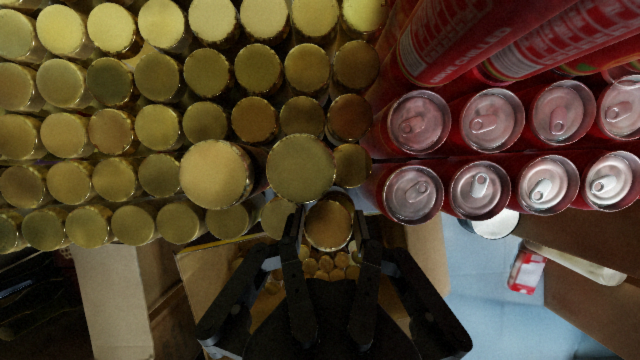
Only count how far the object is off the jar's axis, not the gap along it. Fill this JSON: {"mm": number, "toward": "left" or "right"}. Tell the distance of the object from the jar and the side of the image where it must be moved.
{"mm": 11.6, "toward": "right"}

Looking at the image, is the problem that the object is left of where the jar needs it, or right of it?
It's left of it.

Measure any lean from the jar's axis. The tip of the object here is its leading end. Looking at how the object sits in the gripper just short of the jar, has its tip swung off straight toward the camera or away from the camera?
Its tip has swung 30° away from the camera.

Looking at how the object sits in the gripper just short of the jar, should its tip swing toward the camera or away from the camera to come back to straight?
Its tip should swing 30° toward the camera.

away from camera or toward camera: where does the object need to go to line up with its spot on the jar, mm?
toward camera, 3.3 mm

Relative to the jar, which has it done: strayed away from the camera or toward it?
away
